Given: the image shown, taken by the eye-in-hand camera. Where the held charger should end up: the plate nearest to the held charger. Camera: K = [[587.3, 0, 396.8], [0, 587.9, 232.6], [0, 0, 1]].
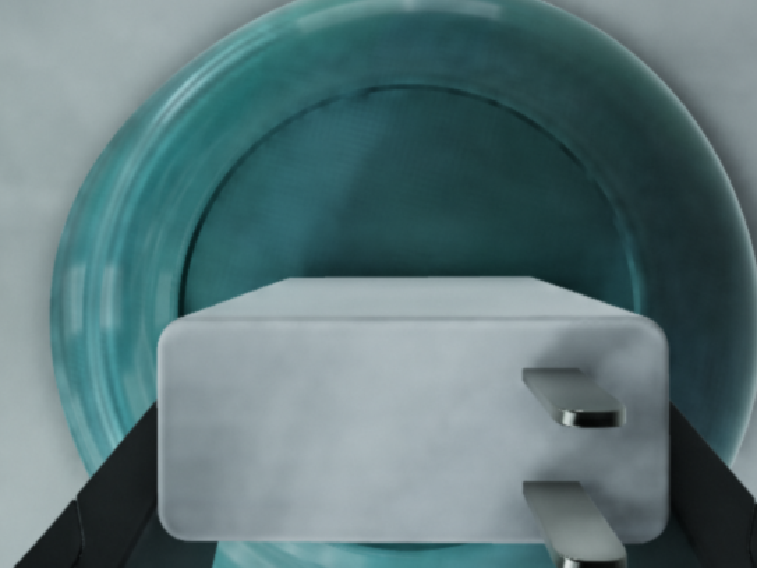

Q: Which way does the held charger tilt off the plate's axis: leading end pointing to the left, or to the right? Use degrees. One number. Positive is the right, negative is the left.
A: -1
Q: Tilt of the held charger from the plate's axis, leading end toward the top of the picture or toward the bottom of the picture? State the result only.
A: up
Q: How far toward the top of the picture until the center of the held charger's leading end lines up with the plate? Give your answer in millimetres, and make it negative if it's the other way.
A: 6.0
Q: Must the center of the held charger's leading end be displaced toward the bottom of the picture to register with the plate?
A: no
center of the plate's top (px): (410,308)
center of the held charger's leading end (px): (410,336)
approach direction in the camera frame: [0.04, 0.10, 0.99]
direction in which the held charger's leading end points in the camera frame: [0.02, 0.00, 1.00]
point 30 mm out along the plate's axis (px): (408,313)
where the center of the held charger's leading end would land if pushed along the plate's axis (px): (410,335)
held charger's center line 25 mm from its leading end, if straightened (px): (408,347)
